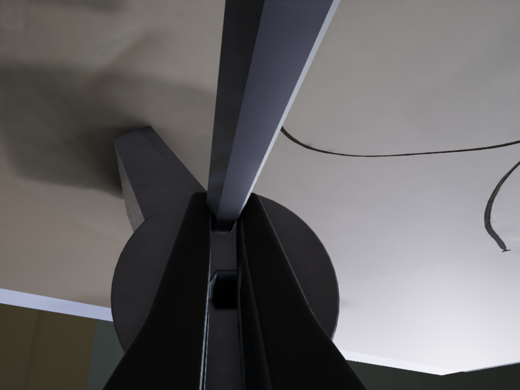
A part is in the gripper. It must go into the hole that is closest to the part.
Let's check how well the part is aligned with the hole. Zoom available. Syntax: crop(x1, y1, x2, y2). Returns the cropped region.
crop(30, 10, 350, 330)
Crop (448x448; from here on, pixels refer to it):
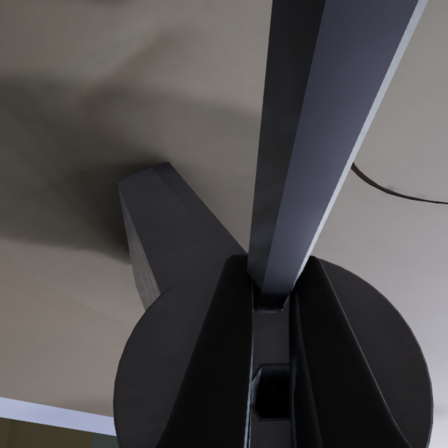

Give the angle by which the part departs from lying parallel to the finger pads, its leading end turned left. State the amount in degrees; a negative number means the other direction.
1

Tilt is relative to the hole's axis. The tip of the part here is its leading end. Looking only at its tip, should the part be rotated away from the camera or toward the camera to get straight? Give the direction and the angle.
Toward the camera, 16°

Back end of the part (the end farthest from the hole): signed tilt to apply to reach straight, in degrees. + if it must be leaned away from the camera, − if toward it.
16°

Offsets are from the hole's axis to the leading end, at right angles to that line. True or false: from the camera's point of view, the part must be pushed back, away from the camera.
False

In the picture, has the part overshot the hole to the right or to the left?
It has overshot to the left.

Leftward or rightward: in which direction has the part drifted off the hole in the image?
Leftward

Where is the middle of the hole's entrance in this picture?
(277, 391)

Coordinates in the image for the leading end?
(268, 292)

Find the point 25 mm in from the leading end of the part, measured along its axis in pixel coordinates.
(278, 258)

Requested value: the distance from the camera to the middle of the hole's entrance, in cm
14.2 cm

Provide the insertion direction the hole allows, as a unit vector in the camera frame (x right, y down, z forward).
[-0.13, 0.46, 0.88]

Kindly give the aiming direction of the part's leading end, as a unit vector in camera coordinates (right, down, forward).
[-0.11, 0.20, 0.97]

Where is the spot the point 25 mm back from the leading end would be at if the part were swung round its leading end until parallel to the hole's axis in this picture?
(283, 204)

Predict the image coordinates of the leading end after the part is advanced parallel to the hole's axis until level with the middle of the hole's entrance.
(257, 358)

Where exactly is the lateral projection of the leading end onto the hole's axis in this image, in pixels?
(293, 331)
